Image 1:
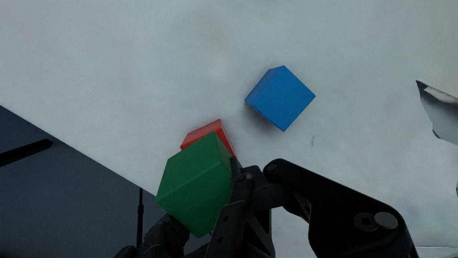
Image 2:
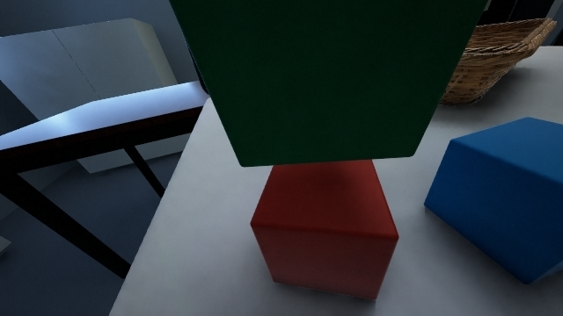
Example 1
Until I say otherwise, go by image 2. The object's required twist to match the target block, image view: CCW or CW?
CW
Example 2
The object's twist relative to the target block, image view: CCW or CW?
CCW
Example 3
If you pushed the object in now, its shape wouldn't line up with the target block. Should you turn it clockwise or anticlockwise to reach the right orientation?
Turn it clockwise.
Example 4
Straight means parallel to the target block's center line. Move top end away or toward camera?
away
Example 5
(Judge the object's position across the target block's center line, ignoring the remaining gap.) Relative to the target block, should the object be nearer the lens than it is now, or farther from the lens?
Nearer
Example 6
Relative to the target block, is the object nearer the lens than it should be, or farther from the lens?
Farther
